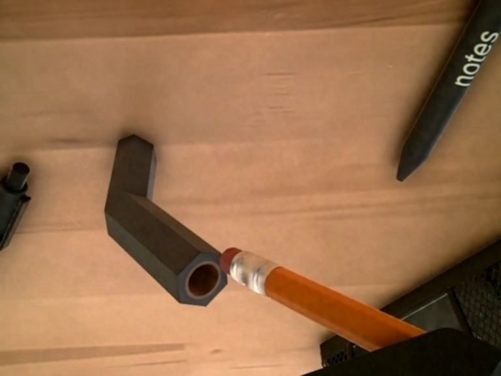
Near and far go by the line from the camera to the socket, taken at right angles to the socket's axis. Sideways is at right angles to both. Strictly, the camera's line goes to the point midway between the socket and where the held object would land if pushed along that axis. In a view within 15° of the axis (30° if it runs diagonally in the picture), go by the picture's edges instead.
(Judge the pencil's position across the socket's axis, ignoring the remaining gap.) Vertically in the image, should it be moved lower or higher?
Lower
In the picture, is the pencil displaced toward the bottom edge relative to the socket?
No
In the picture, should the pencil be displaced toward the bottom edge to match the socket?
Yes
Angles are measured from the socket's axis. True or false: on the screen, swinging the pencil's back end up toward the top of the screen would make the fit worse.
True
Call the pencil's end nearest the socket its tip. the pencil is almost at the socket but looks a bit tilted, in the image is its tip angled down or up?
its tip is angled down.
